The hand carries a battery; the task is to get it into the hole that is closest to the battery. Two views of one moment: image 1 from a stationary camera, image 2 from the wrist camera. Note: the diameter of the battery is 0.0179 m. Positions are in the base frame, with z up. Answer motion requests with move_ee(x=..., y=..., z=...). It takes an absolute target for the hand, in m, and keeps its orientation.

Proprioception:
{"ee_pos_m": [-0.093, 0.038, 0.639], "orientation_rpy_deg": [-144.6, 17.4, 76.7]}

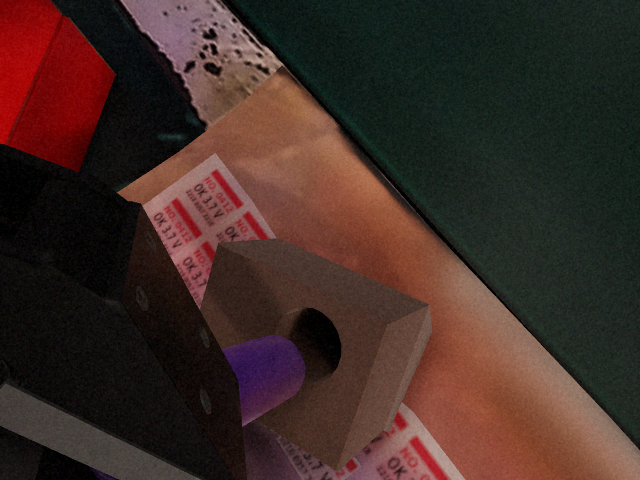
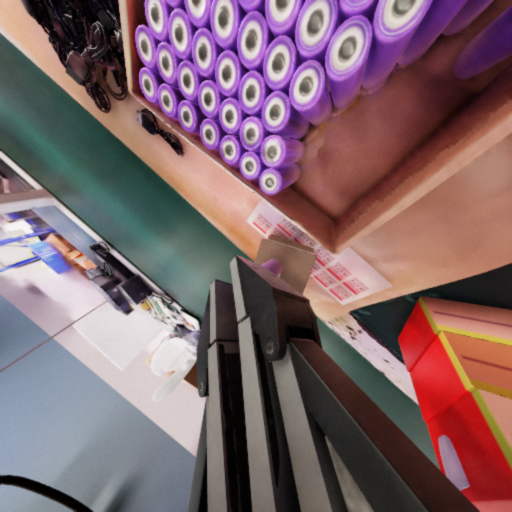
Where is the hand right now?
[-0.093, 0.038, 0.639]
